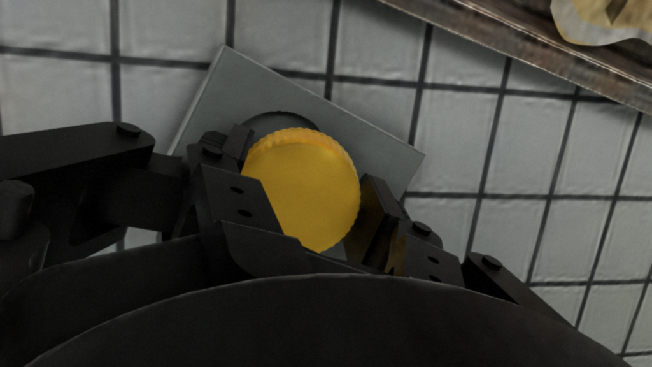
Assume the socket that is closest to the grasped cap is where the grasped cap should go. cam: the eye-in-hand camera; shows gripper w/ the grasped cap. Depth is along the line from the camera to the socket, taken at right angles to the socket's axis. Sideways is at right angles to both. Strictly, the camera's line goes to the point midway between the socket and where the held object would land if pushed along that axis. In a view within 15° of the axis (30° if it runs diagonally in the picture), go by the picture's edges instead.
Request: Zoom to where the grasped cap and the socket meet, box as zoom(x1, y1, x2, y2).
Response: zoom(130, 80, 390, 340)
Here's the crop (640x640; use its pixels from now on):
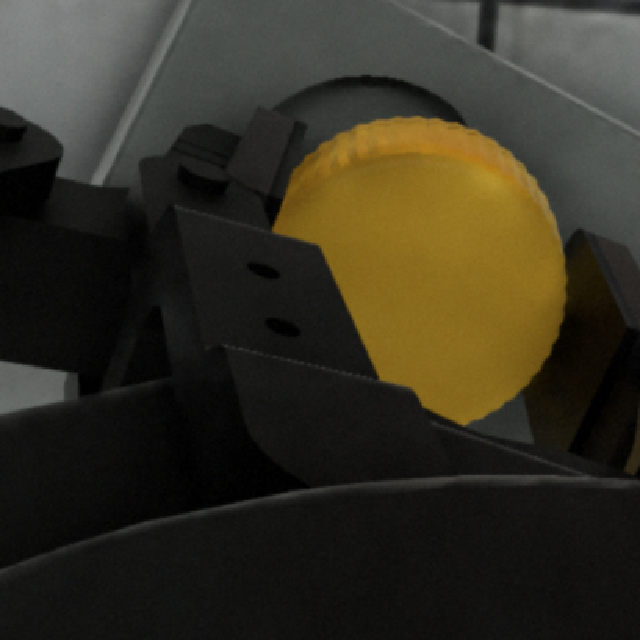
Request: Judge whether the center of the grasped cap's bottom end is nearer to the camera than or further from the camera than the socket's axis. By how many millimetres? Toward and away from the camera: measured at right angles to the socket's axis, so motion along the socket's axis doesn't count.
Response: further, 2 mm
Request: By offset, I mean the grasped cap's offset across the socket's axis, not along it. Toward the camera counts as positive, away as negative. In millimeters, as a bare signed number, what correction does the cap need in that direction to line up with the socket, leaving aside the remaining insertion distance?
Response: 2
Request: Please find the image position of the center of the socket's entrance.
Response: [362, 217]
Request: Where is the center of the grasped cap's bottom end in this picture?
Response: [411, 261]
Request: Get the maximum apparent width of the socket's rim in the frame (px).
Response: 285 px
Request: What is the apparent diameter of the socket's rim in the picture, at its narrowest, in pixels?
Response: 268 px
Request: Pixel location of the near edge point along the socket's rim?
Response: [292, 95]
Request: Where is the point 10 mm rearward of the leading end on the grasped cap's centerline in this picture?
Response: [412, 288]
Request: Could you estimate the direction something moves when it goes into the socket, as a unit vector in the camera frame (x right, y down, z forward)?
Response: [-0.25, -0.33, 0.91]
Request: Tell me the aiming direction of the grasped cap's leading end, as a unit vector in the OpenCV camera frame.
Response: [-0.07, -0.34, 0.94]
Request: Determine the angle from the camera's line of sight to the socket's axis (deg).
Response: 20°
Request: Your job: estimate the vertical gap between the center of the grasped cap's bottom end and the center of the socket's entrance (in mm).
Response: 19 mm
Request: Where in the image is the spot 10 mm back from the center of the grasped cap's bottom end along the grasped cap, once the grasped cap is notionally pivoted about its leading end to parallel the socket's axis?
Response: [427, 287]
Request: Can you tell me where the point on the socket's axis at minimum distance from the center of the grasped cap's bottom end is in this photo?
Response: [386, 259]
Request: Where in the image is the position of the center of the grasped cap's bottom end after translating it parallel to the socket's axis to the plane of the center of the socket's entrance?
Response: [385, 218]
